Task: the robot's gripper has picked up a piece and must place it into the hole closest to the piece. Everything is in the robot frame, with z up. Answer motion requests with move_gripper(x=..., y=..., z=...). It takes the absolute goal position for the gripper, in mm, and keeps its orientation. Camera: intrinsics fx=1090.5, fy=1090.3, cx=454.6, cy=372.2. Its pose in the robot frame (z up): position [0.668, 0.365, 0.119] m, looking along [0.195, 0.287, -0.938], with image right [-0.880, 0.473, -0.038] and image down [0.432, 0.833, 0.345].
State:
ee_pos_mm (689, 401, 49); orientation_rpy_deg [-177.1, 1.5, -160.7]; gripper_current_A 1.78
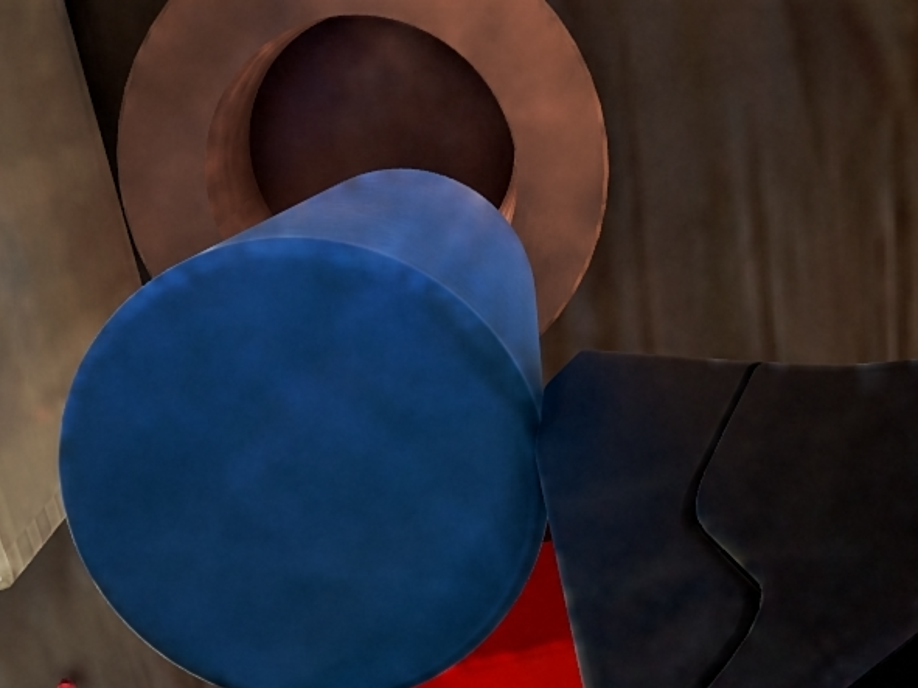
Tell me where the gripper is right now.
(689, 401, 49)
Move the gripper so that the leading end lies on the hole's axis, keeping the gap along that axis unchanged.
move_gripper(x=687, y=387, z=49)
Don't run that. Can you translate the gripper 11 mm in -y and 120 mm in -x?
move_gripper(x=569, y=390, z=49)
